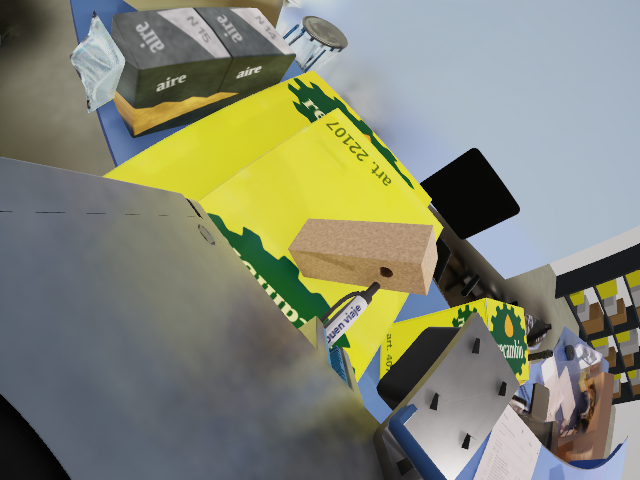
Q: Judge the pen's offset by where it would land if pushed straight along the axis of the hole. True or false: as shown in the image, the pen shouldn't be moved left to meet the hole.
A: True
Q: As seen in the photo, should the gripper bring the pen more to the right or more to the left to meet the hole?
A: It should bring it more to the right.
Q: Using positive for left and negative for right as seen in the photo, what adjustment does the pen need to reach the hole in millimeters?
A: -1.6 mm
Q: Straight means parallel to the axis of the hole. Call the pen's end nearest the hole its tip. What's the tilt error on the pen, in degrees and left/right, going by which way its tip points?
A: 18° right
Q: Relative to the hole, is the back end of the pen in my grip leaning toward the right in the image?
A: No
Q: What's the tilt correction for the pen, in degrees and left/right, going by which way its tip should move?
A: 18° left
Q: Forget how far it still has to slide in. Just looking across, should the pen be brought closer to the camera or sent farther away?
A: closer
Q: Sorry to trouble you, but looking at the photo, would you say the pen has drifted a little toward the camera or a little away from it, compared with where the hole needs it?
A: away
